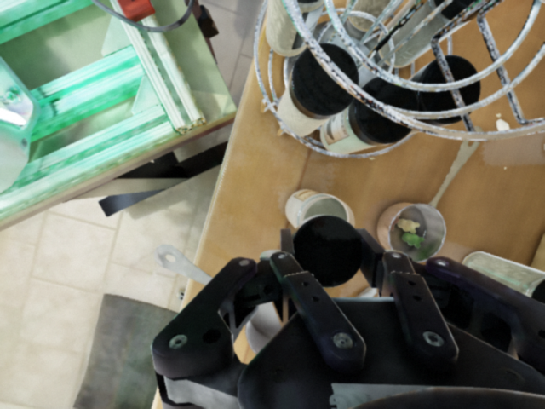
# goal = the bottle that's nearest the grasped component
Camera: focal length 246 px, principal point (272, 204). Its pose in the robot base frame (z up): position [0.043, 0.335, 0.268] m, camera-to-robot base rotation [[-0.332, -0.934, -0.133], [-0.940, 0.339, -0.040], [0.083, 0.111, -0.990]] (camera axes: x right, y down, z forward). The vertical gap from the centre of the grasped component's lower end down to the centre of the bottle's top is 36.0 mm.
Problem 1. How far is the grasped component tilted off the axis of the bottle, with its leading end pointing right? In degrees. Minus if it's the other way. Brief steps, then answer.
Leading end at (323, 248)
10 mm back along its center line: (326, 251)
If it were straight, that would be at (327, 252)
The difference has a component of 1.3 px left
At about 1.57 px/mm, that's 1.3 / 1.57 = 0.8 mm
Its tail end leans asin(0.8 / 10) = 5° that way, so its leading end points right
Final answer: +5
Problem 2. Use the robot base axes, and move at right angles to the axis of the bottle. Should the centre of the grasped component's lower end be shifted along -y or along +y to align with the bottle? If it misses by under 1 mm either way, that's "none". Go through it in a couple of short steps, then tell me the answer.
Move right ≈ 10.9 mm, along [-0.33, -0.94, 0.00]
Move toward the bottom of the picture ≈ -11.4 mm, along [-0.94, 0.33, 0.00]
y: 10.9 × -0.94 + -11.4 × 0.33 = -14.0 mm
Final answer: -y
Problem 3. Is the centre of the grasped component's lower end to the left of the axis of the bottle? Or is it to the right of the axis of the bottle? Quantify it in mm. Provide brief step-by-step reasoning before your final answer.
Leading end at (323, 248), bottle at (324, 221)
Gap along the axis ≈ 36.0 mm
Pushed straight on, it lands at (310, 235)
Its miss has a component of 13.3 px left
Scale that way ≈ 1.21 px/mm
Offset = 13.3 / 1.21 = 11.0 mm
Final answer: left, 11.0 mm
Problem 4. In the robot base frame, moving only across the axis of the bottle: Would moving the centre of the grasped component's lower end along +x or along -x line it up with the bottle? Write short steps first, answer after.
Move right ≈ 10.9 mm, along [-0.33, -0.94, 0.00]
Move toward the bottom of the picture ≈ -11.4 mm, along [-0.94, 0.33, 0.00]
x: 10.9 × -0.33 + -11.4 × -0.94 = 7.1 mm
Final answer: +x
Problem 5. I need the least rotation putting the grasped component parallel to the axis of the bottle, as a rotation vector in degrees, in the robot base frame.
[2, -7, 0]
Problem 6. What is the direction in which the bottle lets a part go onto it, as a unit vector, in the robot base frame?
[0.00, 0.00, -1.00]
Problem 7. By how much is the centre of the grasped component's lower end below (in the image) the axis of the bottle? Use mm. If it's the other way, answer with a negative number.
+11.4
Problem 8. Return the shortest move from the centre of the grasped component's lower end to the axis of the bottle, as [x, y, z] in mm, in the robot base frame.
[7.2, -14.1, 0.0]
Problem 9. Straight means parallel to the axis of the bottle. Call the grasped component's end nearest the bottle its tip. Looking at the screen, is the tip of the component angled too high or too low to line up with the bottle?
Too low
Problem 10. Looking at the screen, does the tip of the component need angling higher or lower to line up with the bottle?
Higher
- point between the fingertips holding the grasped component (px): (321, 241)
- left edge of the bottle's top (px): (301, 221)
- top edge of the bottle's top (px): (324, 198)
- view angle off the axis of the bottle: 19 degrees
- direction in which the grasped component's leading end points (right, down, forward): [0.00, -0.01, 1.00]
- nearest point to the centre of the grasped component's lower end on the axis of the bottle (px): (339, 230)
